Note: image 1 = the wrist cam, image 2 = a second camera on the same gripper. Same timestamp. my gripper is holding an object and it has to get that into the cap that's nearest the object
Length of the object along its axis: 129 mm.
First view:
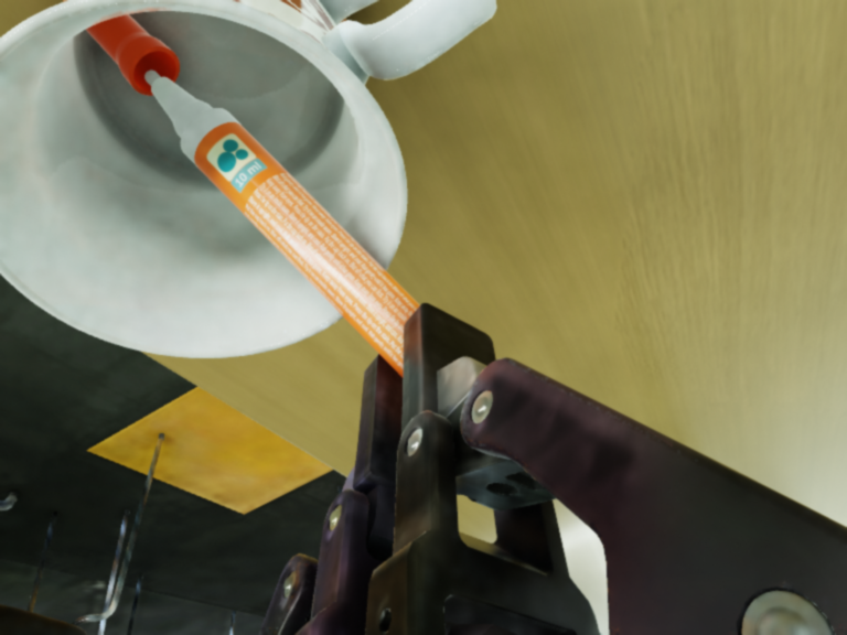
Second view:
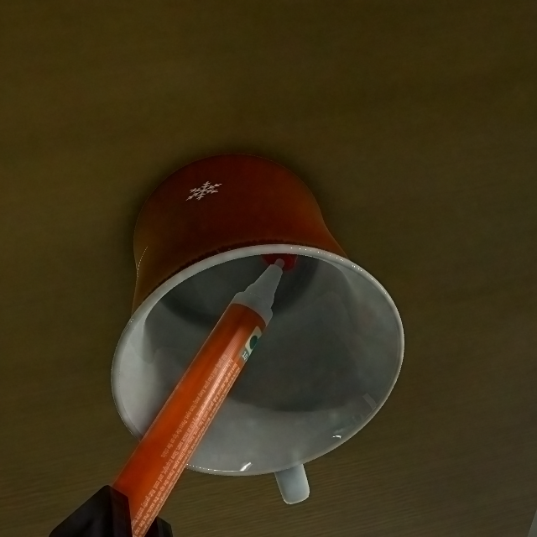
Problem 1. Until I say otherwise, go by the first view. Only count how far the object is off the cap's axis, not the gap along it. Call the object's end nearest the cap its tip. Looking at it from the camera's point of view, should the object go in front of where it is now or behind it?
behind
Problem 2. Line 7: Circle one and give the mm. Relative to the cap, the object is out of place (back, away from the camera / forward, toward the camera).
Forward, toward the camera, 2.5 mm
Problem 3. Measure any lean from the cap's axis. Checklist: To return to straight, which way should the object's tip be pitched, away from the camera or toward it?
The tip should be pitched 4° away from the camera.
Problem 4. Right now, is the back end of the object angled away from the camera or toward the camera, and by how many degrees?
Away from the camera, 4 degrees
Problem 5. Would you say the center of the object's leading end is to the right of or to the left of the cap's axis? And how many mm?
1.7 mm left
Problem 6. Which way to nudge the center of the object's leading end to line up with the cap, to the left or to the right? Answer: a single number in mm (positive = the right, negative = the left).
1.7
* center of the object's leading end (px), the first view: (148, 74)
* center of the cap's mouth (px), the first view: (155, 72)
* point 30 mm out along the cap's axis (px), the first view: (221, 139)
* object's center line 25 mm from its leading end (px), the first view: (207, 133)
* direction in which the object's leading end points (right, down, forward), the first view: [-0.70, -0.70, 0.12]
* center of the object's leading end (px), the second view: (281, 260)
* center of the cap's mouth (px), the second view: (277, 258)
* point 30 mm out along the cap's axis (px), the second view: (248, 315)
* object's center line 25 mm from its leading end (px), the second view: (253, 306)
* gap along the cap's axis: 1.6 mm
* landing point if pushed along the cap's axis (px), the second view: (282, 257)
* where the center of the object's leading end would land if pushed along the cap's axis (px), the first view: (145, 70)
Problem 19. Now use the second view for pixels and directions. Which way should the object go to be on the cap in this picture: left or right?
left
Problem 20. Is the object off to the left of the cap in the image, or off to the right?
It's off to the right.
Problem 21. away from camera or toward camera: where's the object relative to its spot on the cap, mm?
toward camera, 2.5 mm
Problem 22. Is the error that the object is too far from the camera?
No
